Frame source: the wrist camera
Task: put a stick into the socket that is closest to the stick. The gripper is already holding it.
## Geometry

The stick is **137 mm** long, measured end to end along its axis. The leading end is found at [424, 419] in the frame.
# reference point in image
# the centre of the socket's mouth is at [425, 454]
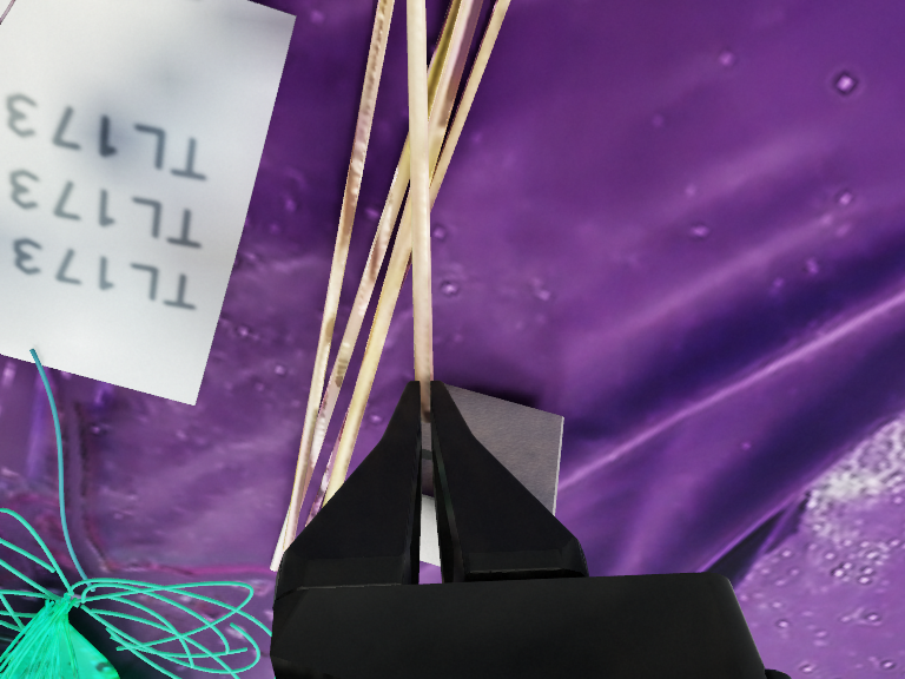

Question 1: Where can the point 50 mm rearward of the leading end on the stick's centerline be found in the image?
[421, 256]
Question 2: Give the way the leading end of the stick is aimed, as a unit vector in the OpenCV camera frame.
[-0.01, 0.82, 0.57]
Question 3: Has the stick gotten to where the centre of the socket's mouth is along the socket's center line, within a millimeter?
no
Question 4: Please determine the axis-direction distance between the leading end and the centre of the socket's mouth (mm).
12 mm
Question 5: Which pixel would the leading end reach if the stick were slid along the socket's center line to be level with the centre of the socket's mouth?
[417, 452]
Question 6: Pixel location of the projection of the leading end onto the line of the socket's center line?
[432, 421]
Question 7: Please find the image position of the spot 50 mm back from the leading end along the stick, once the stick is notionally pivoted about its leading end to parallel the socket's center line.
[461, 250]
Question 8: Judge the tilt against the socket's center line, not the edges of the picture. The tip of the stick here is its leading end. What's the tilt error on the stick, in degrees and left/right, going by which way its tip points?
10° right
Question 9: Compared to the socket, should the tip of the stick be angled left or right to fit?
Left.
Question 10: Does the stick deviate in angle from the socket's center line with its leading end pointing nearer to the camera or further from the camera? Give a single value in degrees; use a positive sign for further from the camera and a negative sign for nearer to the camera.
7
